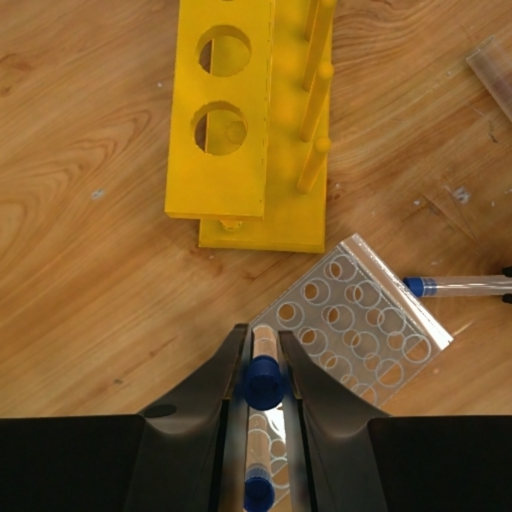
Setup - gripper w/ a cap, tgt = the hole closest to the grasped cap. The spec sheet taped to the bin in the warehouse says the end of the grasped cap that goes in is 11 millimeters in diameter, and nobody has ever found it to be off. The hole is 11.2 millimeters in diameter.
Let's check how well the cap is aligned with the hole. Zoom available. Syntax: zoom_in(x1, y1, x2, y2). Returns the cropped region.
zoom_in(220, 330, 320, 430)
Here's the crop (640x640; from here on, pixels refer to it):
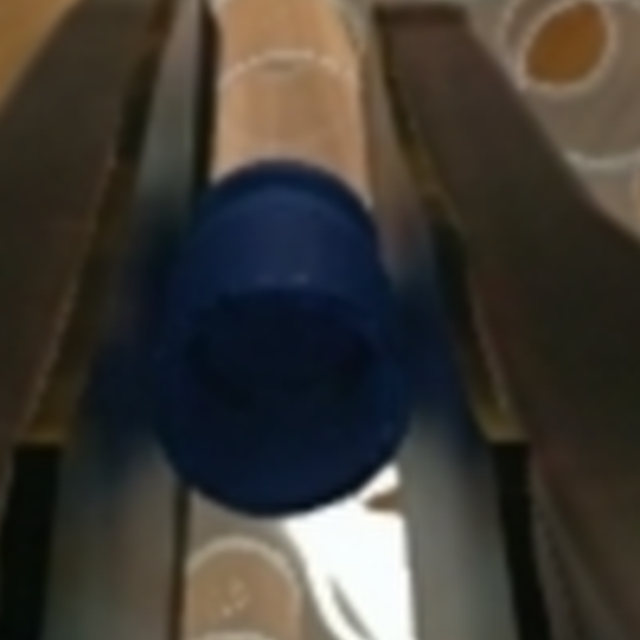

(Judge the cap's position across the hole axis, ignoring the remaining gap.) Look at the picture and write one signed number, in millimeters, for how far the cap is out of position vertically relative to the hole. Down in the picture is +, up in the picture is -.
+2.3 mm

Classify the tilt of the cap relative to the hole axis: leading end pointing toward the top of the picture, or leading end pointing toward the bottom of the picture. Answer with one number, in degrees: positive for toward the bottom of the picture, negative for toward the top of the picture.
-15.9

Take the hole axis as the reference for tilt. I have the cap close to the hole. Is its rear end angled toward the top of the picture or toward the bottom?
Bottom

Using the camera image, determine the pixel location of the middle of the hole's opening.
[289, 148]

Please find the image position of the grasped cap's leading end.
[280, 237]

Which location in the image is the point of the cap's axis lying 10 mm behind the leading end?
[279, 332]

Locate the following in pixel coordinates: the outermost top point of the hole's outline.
[289, 55]

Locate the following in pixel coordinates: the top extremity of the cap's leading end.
[280, 146]

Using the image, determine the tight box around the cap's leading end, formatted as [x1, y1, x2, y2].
[183, 146, 378, 326]

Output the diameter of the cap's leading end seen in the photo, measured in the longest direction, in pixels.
195 px

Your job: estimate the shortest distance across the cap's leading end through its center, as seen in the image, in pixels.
179 px

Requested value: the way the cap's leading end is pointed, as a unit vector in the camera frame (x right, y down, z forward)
[0.03, -0.19, 0.98]

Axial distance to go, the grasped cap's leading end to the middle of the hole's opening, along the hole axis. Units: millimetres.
Hard to tell from nearly end-on: roughly 5 to 21 mm. A look from the side would help.

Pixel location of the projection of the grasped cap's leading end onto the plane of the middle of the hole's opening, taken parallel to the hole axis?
[279, 185]
